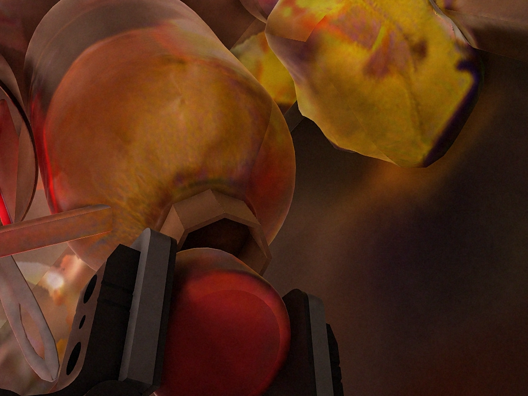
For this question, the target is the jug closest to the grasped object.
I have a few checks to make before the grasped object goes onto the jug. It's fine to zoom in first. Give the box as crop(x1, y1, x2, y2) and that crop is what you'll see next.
crop(40, 116, 320, 396)
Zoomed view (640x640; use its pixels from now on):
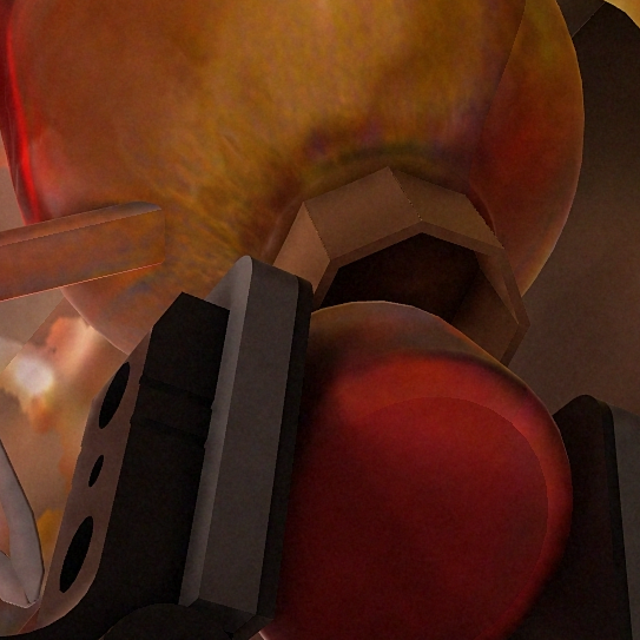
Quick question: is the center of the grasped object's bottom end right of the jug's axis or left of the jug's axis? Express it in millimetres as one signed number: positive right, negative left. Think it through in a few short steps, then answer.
Leading end at (355, 451), jug at (414, 334)
Gap along the axis ≈ 12.9 mm
Pushed straight on, it lands at (331, 391)
Its miss has a component of 98.6 px left
Scale that way ≈ 8.33 px/mm
Offset = 98.6 / 8.33 = 11.8 mm
Answer: -11.8
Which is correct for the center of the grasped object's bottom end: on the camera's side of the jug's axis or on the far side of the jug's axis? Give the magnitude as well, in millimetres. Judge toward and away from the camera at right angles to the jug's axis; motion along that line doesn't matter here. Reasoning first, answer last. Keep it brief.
Leading end at (355, 451), jug at (414, 334)
Gap along the axis ≈ 12.9 mm
Pushed straight on, it lands at (331, 391)
Its miss has a component of 16.3 px away from the camera
Scale that way ≈ 6.85 px/mm
Offset = 16.3 / 6.85 = 2.4 mm
Answer: Far side, 2.4 mm
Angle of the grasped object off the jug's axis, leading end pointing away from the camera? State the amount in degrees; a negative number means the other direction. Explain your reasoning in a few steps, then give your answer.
If it were straight, the grasped object would be seen about 37° from end-on
It's seen about 28° from end-on
Its tail end leans 37 - 28 = 9° towards the camera, so its leading end points away from the camera
Answer: 9
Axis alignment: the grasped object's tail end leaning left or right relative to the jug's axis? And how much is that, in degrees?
Right, 9°
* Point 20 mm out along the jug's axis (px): (461, 424)
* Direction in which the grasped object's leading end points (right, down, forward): [-0.40, -0.19, 0.90]
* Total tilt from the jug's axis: 13°
